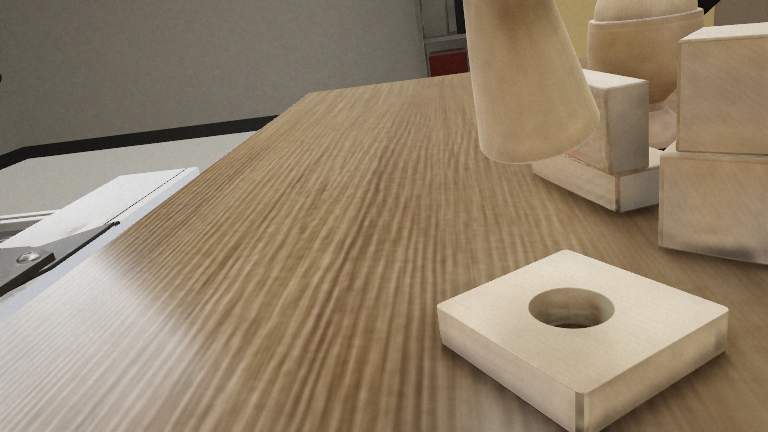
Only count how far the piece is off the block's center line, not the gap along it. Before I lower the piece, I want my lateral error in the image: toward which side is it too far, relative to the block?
The left.
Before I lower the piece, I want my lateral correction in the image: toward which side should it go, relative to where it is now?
The right.
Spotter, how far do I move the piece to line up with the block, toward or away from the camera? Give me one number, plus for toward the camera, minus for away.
+2.9 mm
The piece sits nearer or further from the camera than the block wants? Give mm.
Further, 2.9 mm.
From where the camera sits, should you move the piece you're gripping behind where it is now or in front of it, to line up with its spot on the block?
In front
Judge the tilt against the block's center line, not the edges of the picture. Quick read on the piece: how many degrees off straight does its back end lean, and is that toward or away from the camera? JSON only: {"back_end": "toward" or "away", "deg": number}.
{"back_end": "toward", "deg": 17}
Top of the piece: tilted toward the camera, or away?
Toward
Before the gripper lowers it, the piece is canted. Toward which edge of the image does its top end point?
Left
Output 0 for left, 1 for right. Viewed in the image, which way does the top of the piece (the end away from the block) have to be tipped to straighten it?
1
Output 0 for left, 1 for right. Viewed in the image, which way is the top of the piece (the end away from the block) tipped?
0
